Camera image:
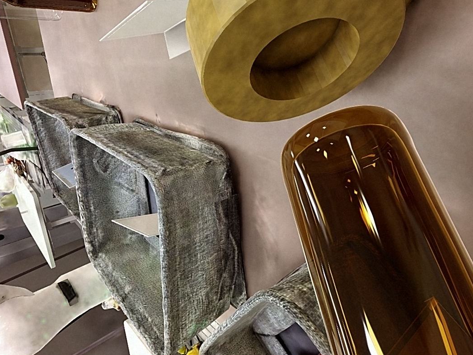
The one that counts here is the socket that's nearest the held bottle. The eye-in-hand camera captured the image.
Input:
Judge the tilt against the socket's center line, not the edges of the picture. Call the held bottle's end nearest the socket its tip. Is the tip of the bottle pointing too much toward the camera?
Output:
No
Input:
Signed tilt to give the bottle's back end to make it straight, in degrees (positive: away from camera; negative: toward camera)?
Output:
+5.9°
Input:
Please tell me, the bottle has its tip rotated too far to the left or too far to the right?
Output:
Too far to the right.
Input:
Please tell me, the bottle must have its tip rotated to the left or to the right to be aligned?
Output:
To the left.
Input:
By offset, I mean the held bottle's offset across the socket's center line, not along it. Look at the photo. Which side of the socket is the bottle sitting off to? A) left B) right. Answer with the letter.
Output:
A
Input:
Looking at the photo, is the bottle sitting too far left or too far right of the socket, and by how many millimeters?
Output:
Too far left, 1 mm
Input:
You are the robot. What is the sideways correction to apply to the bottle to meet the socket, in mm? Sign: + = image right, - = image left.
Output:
+1 mm
